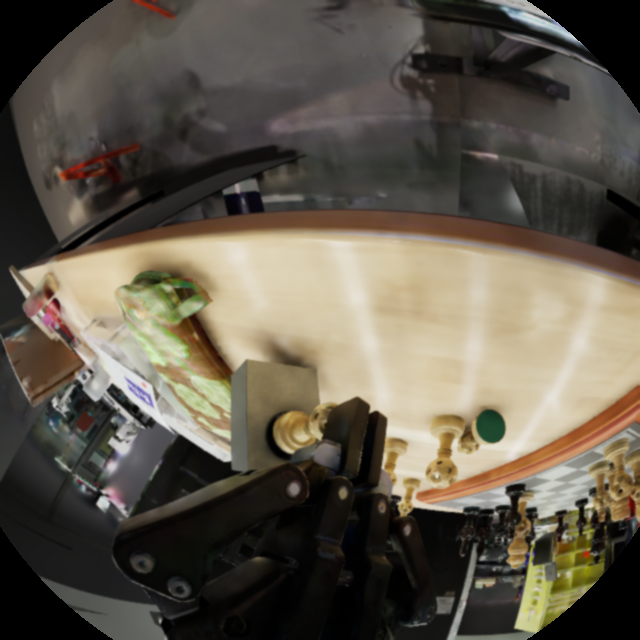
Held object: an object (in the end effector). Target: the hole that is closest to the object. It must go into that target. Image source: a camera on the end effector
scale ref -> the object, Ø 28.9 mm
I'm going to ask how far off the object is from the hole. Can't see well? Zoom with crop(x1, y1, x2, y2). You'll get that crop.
crop(230, 390, 330, 490)
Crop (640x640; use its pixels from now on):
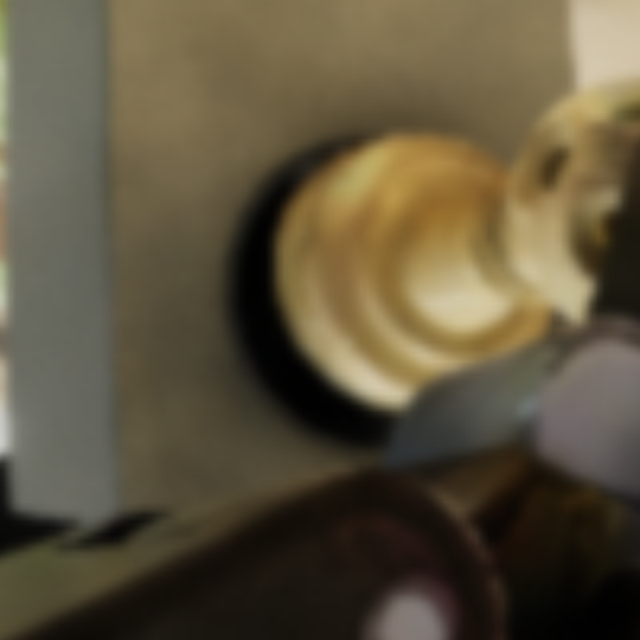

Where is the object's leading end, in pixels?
(401, 276)

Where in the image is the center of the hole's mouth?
(380, 298)

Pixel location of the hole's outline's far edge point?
(510, 266)

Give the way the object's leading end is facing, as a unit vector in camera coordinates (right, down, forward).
[-0.56, 0.47, 0.68]

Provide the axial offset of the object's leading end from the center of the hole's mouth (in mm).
2.5 mm

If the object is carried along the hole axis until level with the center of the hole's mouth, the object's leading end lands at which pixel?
(390, 279)

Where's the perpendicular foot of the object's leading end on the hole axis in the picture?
(391, 295)

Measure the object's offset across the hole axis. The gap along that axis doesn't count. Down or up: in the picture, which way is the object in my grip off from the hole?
up

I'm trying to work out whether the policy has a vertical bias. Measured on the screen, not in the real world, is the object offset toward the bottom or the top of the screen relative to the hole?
Top

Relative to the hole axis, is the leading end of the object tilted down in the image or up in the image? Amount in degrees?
Down, 1 degree

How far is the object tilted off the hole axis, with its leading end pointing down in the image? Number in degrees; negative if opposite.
1

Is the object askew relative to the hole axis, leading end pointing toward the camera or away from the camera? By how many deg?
Toward, 1 degree
